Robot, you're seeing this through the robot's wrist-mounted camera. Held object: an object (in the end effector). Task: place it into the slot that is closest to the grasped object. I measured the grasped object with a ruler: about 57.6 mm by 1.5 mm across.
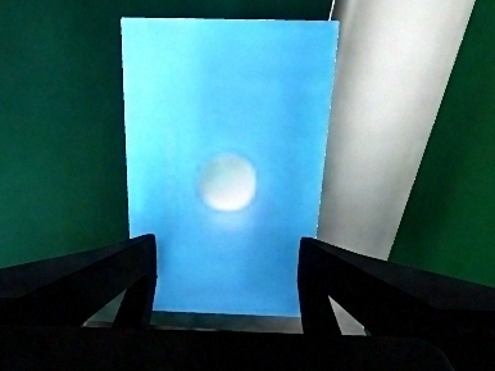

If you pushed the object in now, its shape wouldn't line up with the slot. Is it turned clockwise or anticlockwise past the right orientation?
It's turned anticlockwise past it.
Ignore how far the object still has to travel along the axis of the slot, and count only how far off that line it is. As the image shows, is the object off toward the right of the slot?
Yes
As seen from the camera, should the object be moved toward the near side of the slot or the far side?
far
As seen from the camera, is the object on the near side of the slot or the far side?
near
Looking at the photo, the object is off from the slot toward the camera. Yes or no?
Yes
